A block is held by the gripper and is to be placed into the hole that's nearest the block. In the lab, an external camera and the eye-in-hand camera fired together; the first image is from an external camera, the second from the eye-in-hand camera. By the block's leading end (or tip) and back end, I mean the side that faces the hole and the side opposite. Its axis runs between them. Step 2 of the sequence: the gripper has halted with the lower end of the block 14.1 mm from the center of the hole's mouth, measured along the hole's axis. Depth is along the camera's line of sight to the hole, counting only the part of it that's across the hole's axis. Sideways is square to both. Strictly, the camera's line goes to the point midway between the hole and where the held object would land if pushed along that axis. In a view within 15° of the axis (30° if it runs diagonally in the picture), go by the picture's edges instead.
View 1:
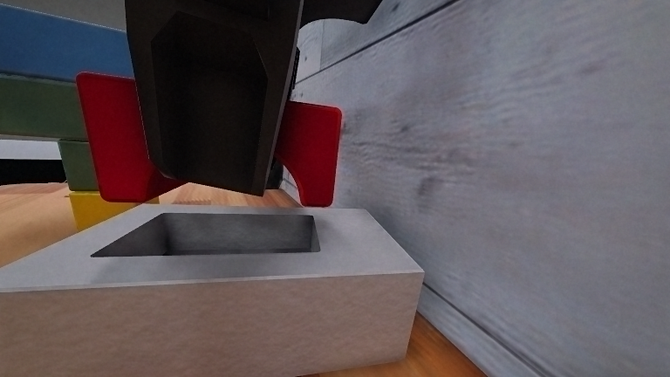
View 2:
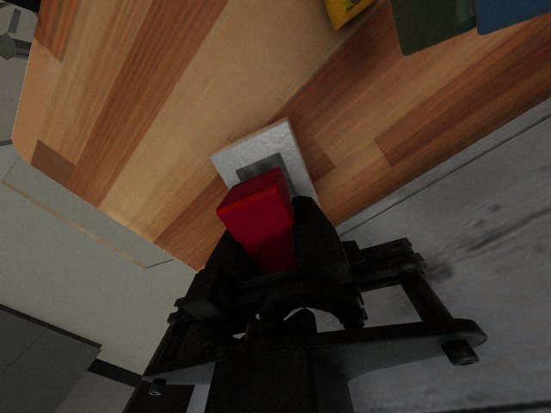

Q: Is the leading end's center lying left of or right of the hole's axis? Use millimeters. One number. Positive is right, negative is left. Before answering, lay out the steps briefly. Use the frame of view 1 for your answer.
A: Leading end at [242, 192], hole at [233, 230]
Gap along the axis ≈ 14.1 mm
Pushed straight in, it lands at [242, 229]
Its miss has a component of 10.0 px right
Scale that way ≈ 3.08 px/mm
Offset = 10.0 / 3.08 = 3.2 mm
Answer: +3.2

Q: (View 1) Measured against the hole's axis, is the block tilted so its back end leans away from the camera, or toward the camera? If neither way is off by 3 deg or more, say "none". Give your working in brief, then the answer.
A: If it were straight, the block would be seen about 74° from end-on
It's seen about 75° from end-on
Its back end leans 75 - 74 = 1° away from the camera, so its leading end points toward the camera
Answer: none
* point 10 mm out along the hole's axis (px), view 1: [232, 203]
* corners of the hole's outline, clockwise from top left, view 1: [86, 257], [162, 212], [313, 215], [321, 252]
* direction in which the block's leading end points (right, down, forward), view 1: [-0.10, 0.97, 0.23]
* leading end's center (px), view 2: [277, 216]
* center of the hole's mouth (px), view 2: [275, 201]
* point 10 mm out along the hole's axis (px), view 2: [274, 209]
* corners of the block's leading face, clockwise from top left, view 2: [232, 185], [279, 164], [315, 242], [275, 254]
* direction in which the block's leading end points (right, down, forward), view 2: [0.06, -0.50, 0.86]
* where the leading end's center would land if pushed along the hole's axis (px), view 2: [278, 205]

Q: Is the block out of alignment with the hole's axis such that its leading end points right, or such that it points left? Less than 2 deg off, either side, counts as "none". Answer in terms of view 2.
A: none
